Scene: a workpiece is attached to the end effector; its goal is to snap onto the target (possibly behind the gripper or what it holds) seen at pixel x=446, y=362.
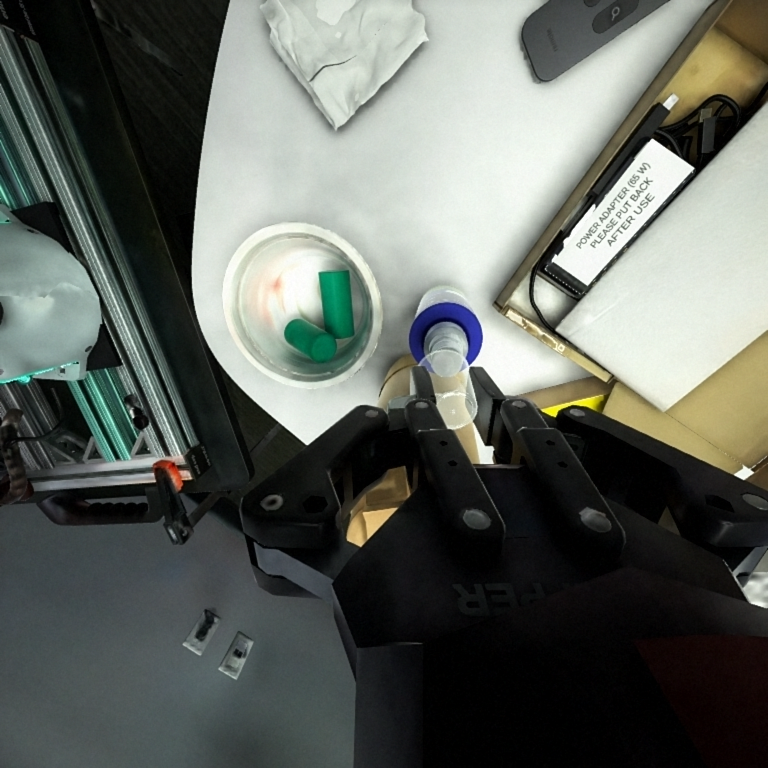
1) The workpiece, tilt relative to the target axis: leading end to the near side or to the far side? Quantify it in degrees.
Near side, 13 degrees
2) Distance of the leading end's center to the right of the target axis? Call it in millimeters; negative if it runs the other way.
-3
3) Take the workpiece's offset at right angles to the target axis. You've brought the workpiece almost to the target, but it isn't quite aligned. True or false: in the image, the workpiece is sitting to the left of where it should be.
True
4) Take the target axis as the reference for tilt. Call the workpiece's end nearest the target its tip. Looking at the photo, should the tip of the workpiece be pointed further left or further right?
It should be pointed further right.
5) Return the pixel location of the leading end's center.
(442, 372)
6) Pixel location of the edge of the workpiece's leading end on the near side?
(442, 349)
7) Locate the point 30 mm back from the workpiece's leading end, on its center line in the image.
(452, 407)
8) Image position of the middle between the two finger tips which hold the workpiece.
(445, 384)
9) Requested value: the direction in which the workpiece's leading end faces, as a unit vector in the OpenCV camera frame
[-0.01, -0.54, 0.84]
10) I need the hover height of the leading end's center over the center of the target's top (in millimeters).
14 mm
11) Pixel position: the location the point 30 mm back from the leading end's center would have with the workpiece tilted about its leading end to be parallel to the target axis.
(442, 395)
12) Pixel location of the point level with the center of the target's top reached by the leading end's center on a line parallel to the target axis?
(442, 364)
